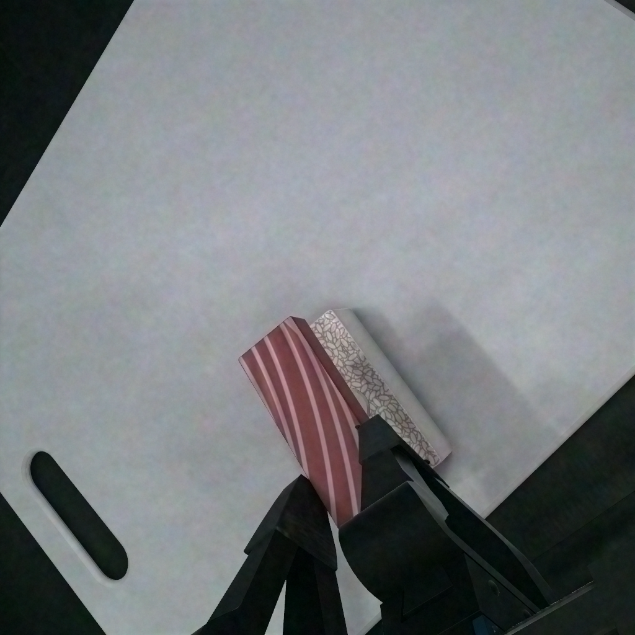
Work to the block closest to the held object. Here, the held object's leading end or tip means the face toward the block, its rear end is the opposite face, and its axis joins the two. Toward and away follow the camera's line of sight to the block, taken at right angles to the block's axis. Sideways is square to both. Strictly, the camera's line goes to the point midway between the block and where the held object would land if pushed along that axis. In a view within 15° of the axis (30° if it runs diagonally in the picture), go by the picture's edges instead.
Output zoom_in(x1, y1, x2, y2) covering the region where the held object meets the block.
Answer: zoom_in(210, 230, 570, 590)
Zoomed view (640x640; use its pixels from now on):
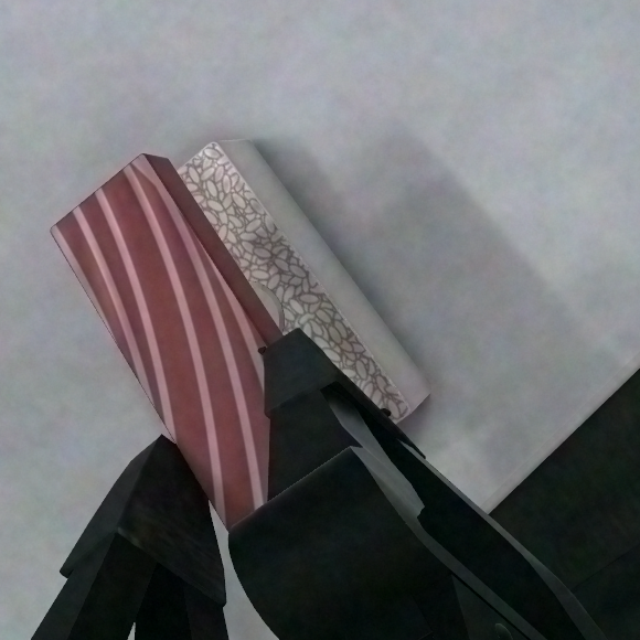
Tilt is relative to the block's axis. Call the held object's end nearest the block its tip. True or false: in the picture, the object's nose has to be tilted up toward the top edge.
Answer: True
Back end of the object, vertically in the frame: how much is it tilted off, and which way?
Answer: 8.7°, up
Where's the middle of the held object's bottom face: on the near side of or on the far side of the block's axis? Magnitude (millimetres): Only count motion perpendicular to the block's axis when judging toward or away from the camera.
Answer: 9 mm to the near side
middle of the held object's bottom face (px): [224, 360]
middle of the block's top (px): [247, 318]
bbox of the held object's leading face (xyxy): [74, 152, 401, 587]
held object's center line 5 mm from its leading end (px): [212, 361]
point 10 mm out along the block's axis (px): [230, 326]
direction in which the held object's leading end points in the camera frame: [0.45, 0.10, 0.89]
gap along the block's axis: 39 mm
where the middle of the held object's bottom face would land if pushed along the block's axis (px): [294, 323]
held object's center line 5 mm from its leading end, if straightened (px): [214, 365]
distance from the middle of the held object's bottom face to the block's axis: 11 mm
